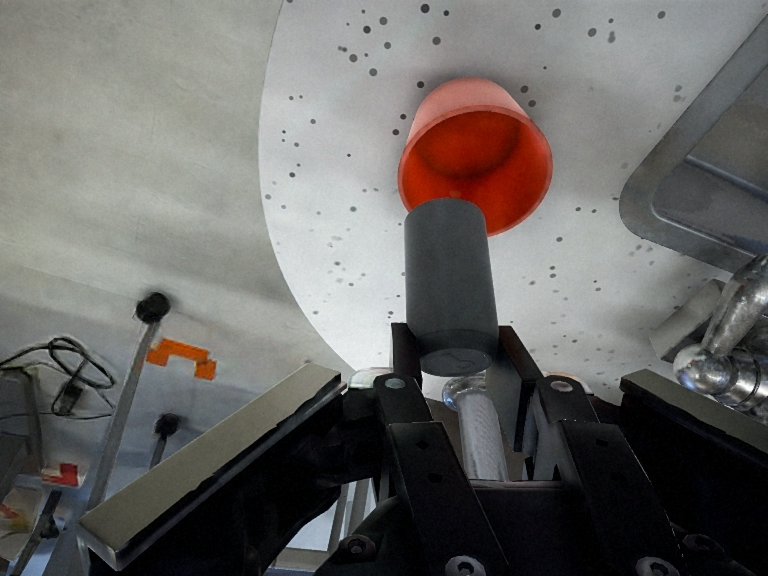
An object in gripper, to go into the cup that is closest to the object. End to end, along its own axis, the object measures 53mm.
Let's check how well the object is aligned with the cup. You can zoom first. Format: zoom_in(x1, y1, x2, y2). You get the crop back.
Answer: zoom_in(300, 80, 670, 450)
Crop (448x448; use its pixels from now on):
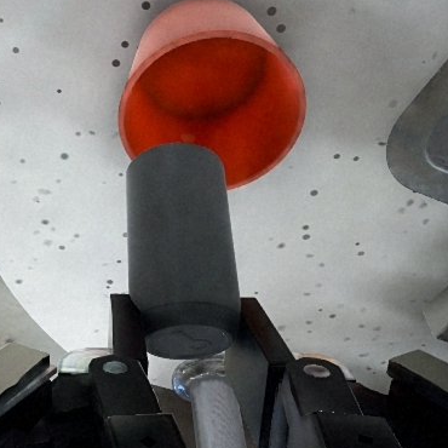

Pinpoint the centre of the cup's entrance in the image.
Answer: (211, 120)

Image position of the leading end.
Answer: (174, 169)

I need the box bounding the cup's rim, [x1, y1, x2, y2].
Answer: [124, 38, 299, 189]

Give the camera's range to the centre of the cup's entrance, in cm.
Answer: 20.7 cm

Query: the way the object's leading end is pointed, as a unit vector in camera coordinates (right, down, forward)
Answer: [0.00, -0.86, 0.51]

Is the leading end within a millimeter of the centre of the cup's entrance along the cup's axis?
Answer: no

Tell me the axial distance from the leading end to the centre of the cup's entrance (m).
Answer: 0.022

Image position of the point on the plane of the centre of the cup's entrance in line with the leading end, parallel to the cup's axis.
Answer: (170, 126)

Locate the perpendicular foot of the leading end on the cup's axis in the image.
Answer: (218, 163)

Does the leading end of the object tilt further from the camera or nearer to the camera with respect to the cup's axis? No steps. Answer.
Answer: nearer

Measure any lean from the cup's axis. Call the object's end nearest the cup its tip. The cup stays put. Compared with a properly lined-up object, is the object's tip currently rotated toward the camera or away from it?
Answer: The tip is rotated 16° toward the camera.

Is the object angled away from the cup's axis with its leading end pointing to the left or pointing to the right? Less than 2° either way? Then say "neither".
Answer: neither

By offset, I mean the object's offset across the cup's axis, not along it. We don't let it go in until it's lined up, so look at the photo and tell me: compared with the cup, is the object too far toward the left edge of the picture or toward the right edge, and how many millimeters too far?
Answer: Toward the left edge, 13 mm

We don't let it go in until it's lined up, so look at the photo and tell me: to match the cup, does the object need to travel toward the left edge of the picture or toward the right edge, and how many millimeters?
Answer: Toward the right edge, 13 mm
